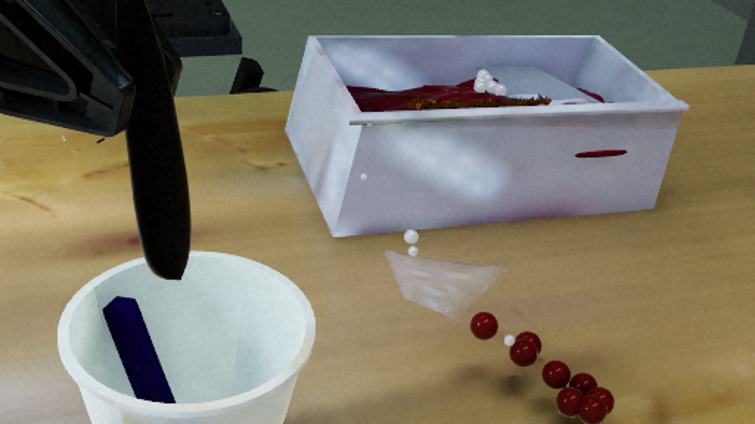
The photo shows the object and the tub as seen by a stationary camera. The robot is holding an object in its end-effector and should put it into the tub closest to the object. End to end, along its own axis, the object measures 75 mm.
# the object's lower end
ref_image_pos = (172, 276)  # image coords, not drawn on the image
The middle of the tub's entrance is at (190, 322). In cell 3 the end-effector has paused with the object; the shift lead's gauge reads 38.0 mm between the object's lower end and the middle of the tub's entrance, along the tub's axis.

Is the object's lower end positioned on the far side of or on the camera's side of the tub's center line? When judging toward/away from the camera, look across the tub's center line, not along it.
Camera's side
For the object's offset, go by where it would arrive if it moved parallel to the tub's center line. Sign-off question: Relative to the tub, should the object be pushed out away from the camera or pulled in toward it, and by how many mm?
Out away from the camera, 29 mm
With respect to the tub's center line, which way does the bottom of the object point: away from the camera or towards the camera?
Away
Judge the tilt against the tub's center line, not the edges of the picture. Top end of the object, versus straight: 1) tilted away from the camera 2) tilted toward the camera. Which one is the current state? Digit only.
2
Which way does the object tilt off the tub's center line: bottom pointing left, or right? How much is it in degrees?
Right, 5°
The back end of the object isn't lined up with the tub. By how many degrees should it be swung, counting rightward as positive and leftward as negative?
+5°
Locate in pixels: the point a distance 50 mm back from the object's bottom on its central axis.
(146, 94)
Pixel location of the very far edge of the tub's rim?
(188, 256)
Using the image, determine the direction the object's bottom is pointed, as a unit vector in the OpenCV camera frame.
[-0.02, 0.82, 0.57]
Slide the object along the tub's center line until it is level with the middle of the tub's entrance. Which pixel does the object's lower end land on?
(175, 391)
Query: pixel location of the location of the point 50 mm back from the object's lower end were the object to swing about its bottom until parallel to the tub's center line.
(167, 89)
